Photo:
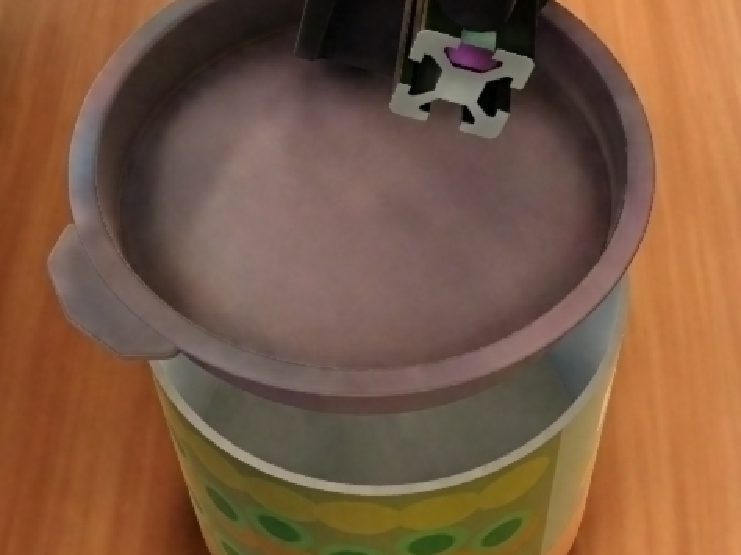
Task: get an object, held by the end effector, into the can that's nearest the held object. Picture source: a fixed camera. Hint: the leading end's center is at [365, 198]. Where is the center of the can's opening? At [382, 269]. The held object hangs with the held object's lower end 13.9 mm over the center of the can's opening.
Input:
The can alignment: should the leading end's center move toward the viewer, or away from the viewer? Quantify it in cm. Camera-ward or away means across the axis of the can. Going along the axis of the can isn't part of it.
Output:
0.1 cm toward

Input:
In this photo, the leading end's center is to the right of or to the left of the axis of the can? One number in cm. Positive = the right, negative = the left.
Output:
-0.2

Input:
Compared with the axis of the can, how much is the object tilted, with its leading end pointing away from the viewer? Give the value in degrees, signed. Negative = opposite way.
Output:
0

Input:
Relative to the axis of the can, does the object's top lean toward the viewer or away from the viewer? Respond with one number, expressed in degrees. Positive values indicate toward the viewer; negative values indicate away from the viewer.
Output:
0

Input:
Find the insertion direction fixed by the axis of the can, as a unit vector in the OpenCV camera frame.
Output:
[0.00, 0.59, 0.81]

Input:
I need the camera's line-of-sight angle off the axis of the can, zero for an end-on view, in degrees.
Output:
35

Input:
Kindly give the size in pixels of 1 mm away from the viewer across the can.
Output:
6.4

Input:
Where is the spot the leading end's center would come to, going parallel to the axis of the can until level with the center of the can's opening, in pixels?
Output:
[368, 264]

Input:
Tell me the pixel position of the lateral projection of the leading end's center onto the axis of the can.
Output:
[379, 202]

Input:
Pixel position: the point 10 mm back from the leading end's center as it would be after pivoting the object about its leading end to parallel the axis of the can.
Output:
[362, 144]

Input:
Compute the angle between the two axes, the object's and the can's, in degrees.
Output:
2
